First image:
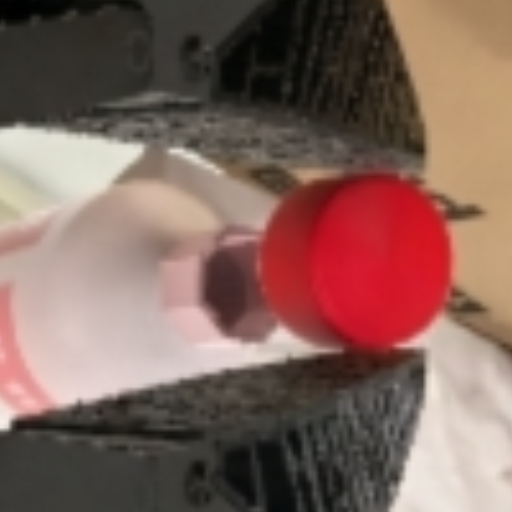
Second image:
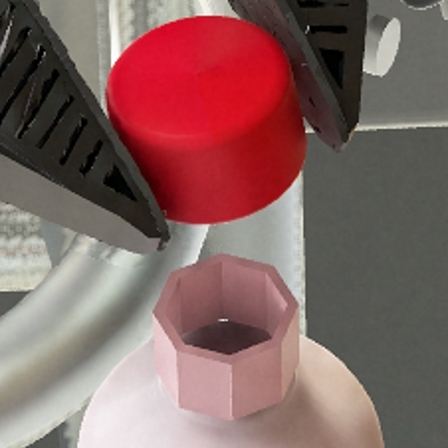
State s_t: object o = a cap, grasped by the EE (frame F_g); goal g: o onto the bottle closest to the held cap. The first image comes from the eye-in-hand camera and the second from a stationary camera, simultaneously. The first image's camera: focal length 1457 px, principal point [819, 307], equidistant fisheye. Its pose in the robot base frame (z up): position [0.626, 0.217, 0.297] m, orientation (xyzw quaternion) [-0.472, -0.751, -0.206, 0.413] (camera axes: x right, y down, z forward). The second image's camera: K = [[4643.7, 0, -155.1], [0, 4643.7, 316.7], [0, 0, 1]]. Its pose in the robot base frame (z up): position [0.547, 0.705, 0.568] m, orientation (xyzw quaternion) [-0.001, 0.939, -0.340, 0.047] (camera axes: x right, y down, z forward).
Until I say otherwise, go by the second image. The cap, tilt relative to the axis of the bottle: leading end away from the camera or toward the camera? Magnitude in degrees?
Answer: 3° toward
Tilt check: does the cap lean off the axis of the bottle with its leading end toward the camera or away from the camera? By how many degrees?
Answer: 3° toward
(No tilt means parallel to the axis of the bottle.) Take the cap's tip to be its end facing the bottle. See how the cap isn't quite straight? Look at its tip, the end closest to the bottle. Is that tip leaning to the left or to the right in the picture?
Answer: Right
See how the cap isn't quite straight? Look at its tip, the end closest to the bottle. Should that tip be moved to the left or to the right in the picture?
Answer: Left
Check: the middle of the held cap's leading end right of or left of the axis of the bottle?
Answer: Left
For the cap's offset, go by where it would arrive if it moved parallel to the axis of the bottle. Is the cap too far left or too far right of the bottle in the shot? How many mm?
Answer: Left, 1 mm
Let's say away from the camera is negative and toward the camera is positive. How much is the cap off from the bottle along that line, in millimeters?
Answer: -2 mm
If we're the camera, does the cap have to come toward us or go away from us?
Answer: toward us
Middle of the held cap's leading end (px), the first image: [329, 263]
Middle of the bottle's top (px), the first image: [246, 283]
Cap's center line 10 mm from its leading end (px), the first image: [366, 261]
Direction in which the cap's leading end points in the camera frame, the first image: [-0.76, 0.00, 0.65]
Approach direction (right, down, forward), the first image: [-0.81, 0.08, 0.57]
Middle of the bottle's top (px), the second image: [226, 307]
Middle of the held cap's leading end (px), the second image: [214, 161]
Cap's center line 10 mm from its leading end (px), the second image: [202, 106]
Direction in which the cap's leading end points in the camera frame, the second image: [0.20, 0.67, 0.72]
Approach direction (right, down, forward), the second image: [0.09, 0.64, 0.76]
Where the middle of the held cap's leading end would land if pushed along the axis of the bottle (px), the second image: [219, 294]
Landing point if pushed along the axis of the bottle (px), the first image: [233, 281]
